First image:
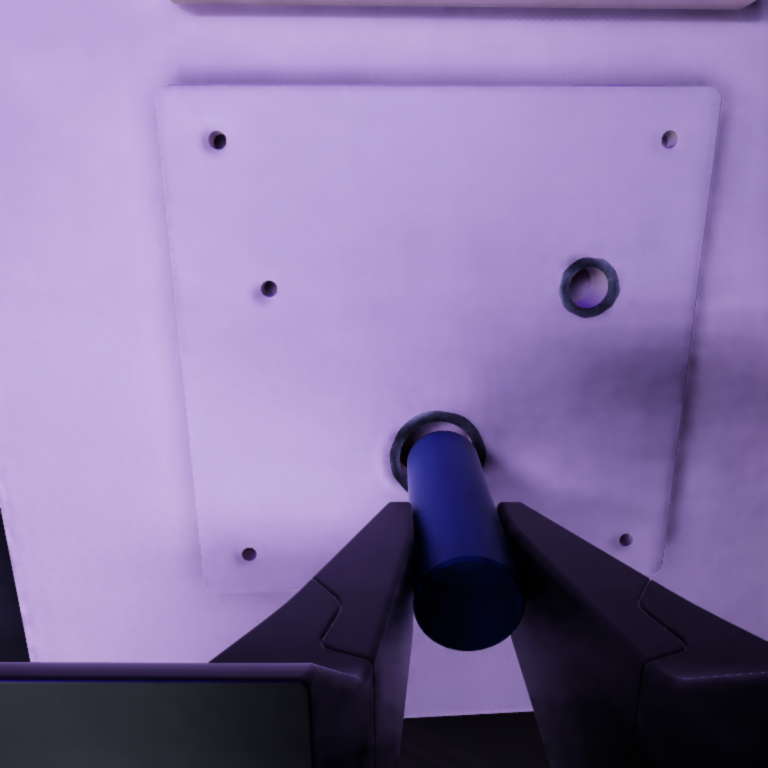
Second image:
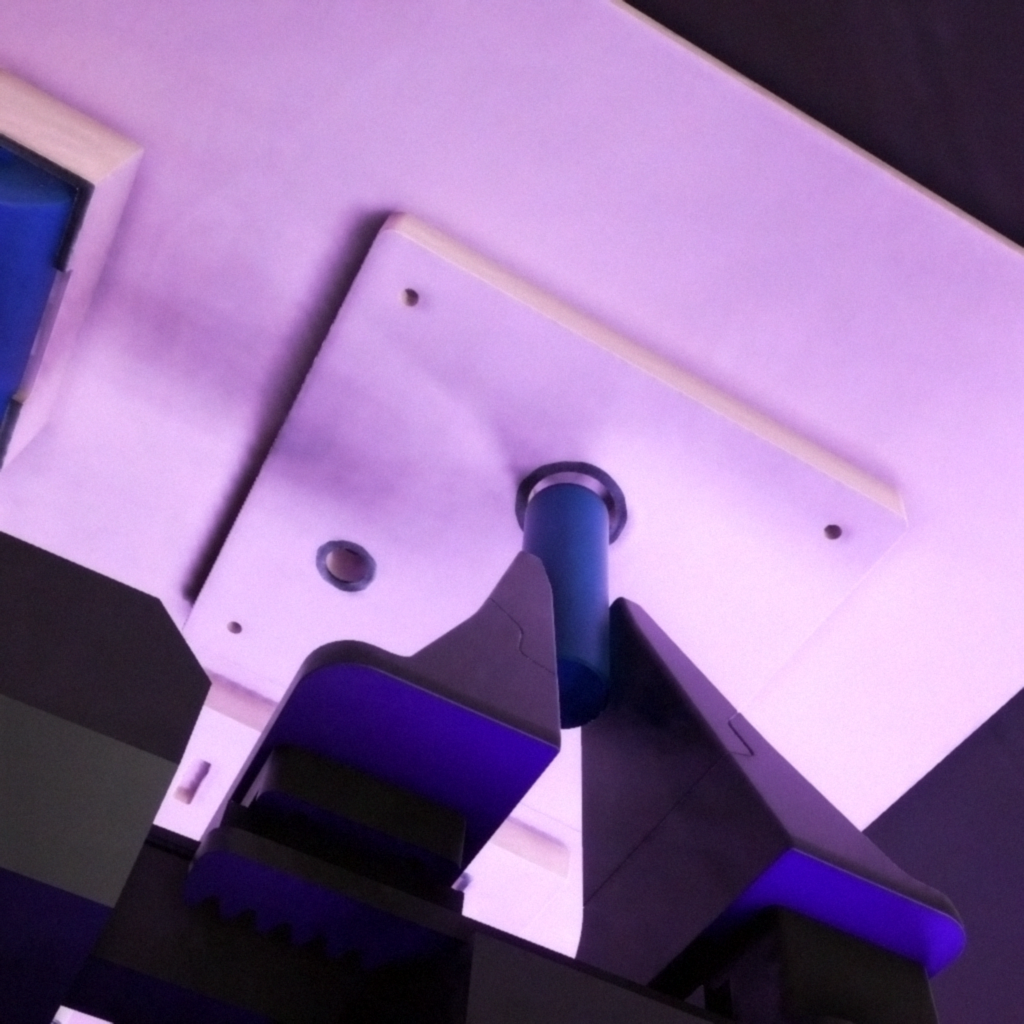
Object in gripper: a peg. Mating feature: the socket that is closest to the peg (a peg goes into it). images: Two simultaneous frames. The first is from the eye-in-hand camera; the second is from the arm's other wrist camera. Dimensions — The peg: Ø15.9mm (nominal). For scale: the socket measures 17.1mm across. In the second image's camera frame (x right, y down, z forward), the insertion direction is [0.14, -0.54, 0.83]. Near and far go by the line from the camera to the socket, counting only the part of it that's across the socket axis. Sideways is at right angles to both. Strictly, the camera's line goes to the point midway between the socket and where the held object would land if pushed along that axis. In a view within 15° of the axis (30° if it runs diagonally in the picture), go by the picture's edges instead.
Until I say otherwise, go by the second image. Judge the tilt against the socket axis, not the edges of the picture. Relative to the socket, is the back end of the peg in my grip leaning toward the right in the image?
Yes

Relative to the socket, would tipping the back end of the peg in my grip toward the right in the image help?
No

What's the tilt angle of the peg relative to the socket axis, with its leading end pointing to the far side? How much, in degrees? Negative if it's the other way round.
0
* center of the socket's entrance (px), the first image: (437, 457)
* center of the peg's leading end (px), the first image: (442, 463)
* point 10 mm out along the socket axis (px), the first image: (444, 475)
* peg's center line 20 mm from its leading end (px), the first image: (450, 506)
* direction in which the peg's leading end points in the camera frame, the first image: [0.02, -0.28, 0.96]
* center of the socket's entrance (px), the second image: (571, 509)
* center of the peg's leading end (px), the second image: (566, 516)
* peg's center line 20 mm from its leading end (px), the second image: (563, 580)
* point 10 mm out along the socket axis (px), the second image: (565, 539)
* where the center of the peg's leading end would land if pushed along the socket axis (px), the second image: (568, 507)
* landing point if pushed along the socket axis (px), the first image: (440, 457)

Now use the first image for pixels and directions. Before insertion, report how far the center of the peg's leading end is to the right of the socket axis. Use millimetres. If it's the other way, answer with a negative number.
0.6
